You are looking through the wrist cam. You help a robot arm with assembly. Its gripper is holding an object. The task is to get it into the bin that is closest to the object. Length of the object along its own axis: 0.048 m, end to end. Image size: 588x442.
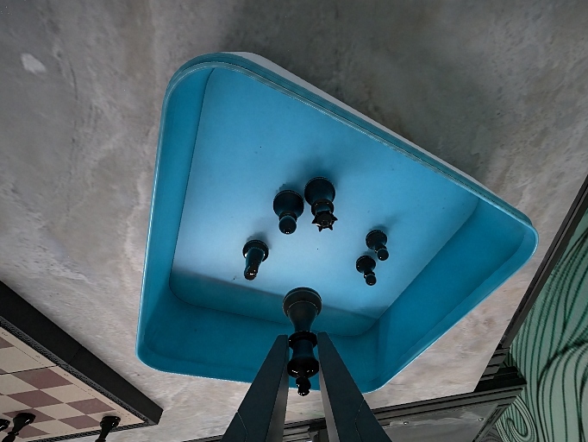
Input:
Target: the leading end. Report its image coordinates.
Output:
(302, 301)
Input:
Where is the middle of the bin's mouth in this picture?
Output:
(324, 310)
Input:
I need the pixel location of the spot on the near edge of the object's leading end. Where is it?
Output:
(300, 286)
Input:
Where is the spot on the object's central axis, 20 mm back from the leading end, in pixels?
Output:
(302, 332)
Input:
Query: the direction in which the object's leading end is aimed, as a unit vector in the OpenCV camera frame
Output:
[-0.10, -0.53, 0.84]
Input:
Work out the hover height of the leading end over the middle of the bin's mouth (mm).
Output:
4
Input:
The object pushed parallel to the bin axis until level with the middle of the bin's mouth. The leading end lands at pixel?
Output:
(302, 295)
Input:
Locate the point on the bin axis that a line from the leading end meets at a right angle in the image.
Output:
(325, 315)
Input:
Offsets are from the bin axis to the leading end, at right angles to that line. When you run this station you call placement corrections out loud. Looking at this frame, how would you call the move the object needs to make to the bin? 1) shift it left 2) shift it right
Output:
2
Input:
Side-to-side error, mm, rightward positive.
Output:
-12 mm
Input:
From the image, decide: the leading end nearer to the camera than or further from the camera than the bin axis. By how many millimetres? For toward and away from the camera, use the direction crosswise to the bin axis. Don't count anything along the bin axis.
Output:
13 mm nearer
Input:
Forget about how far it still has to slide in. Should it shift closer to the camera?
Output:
No
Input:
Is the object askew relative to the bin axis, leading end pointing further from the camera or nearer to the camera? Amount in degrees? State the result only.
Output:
5° further
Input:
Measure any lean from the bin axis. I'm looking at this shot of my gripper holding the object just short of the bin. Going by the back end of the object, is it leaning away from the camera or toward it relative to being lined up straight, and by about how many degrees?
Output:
Toward the camera, 5°
